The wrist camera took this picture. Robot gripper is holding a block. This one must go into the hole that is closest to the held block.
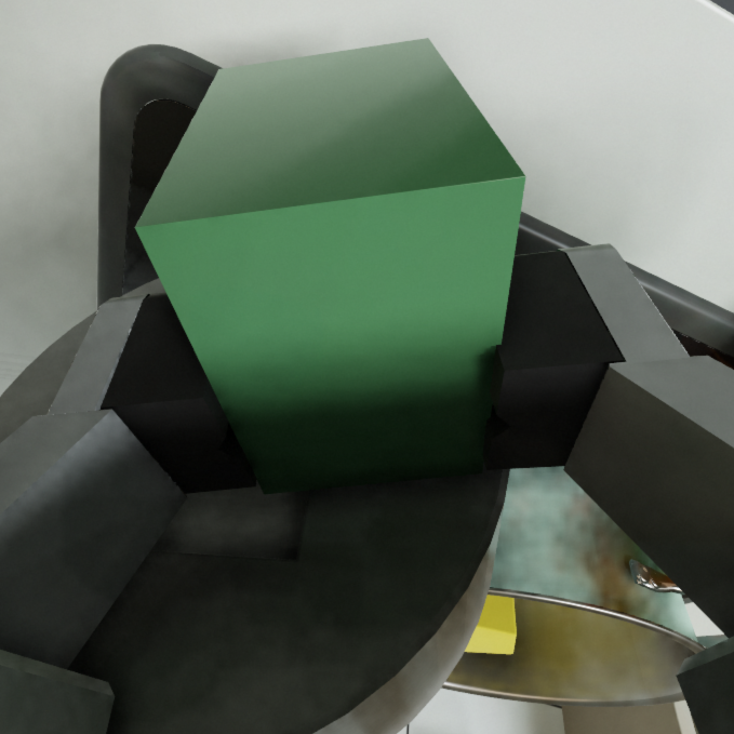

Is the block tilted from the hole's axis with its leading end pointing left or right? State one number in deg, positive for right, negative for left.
-2

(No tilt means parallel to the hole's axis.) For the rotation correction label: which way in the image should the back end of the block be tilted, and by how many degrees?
Left, 2°

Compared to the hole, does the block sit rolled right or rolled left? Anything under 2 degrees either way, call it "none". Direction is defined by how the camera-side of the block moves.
right

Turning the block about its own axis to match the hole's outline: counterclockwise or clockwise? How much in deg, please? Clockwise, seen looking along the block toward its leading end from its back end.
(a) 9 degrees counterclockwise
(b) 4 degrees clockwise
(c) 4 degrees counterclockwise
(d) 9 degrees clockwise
d

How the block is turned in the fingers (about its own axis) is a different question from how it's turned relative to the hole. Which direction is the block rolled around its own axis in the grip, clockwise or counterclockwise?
counterclockwise

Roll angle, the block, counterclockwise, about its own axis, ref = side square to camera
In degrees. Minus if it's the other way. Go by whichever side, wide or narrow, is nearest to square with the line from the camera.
-2

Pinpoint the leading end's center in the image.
(361, 367)

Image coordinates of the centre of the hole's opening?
(221, 404)

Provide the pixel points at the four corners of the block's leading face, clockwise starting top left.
(281, 297), (428, 280), (482, 473), (263, 494)

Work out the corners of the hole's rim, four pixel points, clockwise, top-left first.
(176, 311), (342, 305), (296, 560), (51, 544)

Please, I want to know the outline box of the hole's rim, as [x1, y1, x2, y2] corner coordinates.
[51, 305, 342, 560]

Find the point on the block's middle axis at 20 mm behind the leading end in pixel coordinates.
(345, 255)

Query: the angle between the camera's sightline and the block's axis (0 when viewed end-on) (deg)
42 degrees

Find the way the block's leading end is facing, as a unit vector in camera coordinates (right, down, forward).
[0.12, 0.72, 0.68]

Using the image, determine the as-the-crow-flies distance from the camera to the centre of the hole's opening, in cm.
7.4 cm

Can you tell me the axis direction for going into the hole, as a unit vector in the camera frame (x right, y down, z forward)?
[0.15, 0.71, 0.68]

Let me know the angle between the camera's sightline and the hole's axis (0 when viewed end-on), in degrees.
44 degrees

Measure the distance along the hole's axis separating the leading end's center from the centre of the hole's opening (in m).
0.0013 m

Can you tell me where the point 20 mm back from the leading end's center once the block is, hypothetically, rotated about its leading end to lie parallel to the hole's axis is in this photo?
(340, 256)

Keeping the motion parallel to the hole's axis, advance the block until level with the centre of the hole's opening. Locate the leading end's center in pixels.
(362, 373)
